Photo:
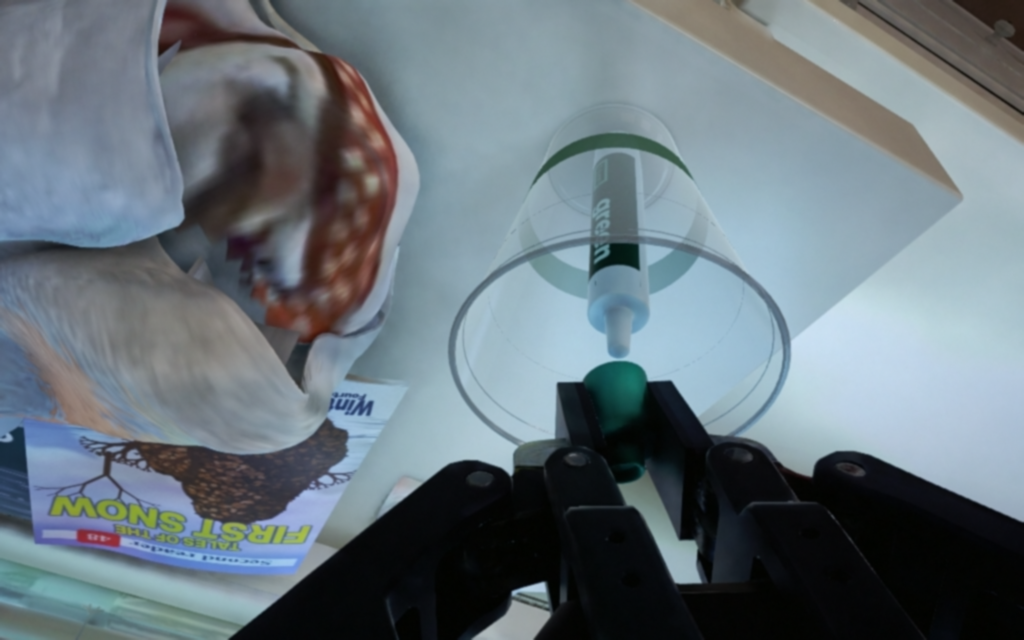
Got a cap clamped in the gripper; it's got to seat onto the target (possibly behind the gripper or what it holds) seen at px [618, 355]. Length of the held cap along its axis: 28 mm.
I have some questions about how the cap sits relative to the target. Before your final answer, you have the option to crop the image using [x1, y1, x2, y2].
[520, 280, 710, 470]
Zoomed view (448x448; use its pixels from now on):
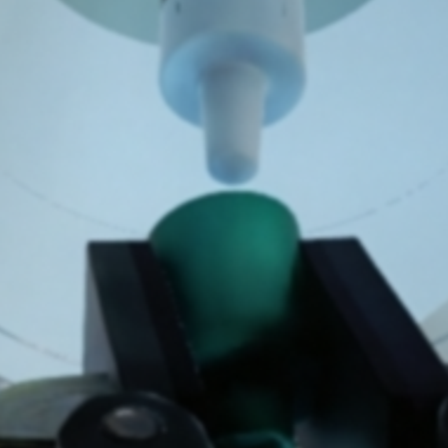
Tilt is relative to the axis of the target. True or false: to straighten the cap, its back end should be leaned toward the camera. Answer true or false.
true
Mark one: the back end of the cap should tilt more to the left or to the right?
left
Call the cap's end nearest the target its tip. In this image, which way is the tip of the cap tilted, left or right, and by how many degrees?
Left, 5 degrees
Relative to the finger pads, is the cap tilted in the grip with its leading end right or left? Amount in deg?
right, 2 degrees
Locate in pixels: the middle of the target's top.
(233, 177)
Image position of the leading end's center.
(219, 237)
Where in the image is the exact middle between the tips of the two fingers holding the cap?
(218, 322)
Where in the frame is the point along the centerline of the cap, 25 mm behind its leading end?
(242, 434)
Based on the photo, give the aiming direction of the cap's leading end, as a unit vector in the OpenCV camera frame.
[0.01, -0.73, 0.69]
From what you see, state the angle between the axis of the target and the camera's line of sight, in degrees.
46 degrees
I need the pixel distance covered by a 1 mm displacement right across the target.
8.8
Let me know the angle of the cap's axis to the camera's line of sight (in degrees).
52 degrees
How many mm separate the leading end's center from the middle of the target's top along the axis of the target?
8 mm
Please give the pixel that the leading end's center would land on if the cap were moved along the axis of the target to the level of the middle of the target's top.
(219, 182)
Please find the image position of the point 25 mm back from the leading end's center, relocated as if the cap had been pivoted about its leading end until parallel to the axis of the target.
(222, 425)
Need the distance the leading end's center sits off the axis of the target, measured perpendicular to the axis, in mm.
2 mm
